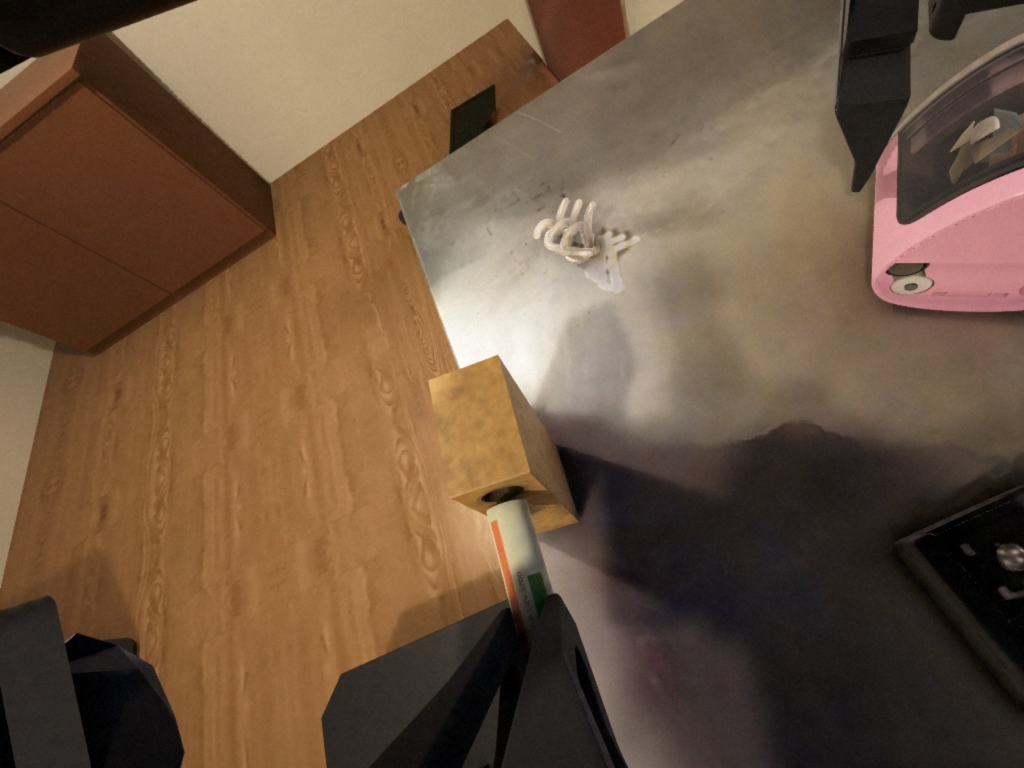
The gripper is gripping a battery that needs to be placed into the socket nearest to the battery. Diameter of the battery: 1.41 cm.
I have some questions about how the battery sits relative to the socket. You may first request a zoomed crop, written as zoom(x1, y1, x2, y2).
zoom(420, 470, 630, 680)
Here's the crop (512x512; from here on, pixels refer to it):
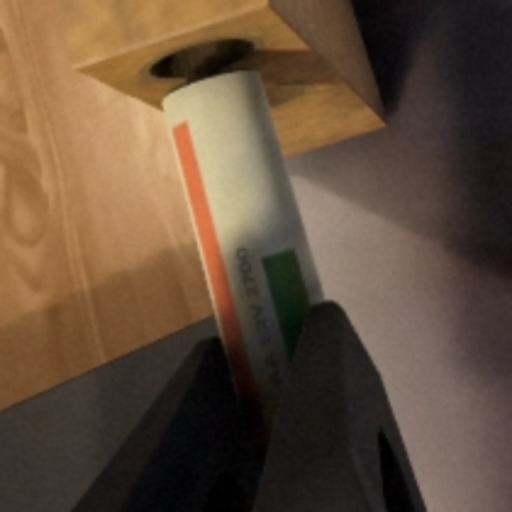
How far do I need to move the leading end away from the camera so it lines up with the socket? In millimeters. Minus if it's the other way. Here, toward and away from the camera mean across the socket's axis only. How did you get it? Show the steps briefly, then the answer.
Leading end at [209, 82], socket at [202, 59]
Gap along the axis ≈ 2.5 mm
Pushed straight in, it lands at [205, 65]
Its miss has a component of 7.0 px away from the camera
Scale that way ≈ 1.9 px/mm
Offset = 7.0 / 1.9 = 3.7 mm
So: -3.7
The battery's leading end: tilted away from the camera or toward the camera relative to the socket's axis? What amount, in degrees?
3 degrees toward
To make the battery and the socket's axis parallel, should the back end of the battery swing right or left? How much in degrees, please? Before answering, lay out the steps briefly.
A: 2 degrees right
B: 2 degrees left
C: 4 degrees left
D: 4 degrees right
Leading end at [209, 82]
30 mm back along its center line: [271, 310]
If it were straight, that would be at [264, 312]
The difference has a component of 7.7 px right
At about 7.84 px/mm, that's 7.7 / 7.84 = 1.0 mm
Its back end leans asin(1.0 / 30) = 2° that way, so its leading end points left
So: B
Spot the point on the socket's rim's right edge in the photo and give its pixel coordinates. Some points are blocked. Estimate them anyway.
[254, 45]
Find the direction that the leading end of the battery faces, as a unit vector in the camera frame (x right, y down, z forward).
[-0.27, -0.86, 0.43]
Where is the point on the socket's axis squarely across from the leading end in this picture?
[206, 76]
